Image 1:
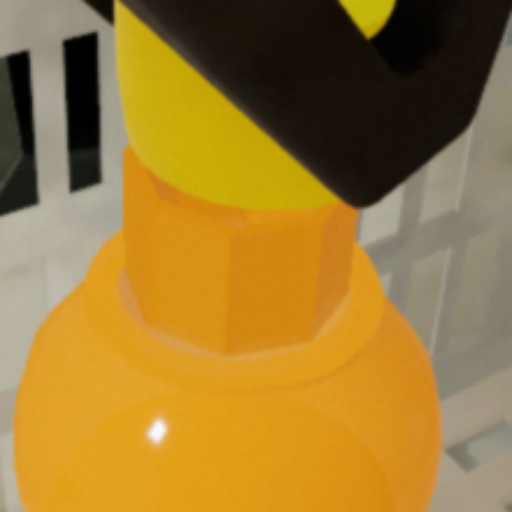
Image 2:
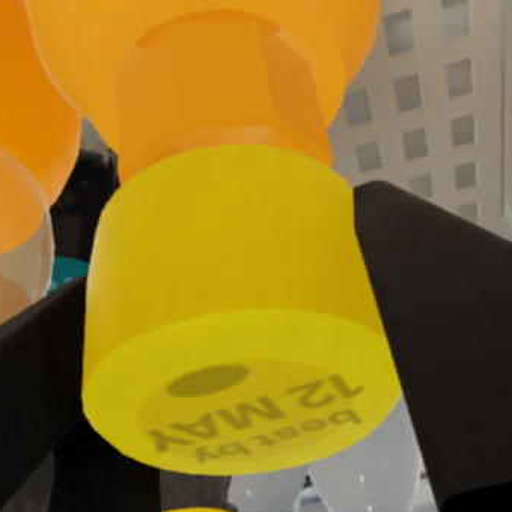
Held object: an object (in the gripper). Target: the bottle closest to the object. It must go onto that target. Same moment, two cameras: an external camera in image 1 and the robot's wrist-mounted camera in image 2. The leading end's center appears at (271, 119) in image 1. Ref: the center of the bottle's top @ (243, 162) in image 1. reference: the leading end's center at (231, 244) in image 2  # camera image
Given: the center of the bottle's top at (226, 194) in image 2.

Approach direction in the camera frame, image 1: [-0.11, 0.74, 0.66]
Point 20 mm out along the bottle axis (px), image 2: (246, 369)
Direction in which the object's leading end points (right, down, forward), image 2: [-0.08, -0.73, 0.67]
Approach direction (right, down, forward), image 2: [-0.10, -0.77, 0.63]
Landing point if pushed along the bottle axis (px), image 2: (227, 210)
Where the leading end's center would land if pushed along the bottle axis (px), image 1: (268, 158)
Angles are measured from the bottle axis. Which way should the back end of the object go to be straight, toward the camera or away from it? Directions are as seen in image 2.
Away from the camera, by 3°.
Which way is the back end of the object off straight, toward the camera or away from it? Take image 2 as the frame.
Toward the camera, by 3°.
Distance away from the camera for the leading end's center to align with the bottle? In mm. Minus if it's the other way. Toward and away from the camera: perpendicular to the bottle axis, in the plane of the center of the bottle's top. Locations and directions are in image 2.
-3
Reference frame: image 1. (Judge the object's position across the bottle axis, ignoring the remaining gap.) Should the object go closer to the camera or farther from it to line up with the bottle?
Closer
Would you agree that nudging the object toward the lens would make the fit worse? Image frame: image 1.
No
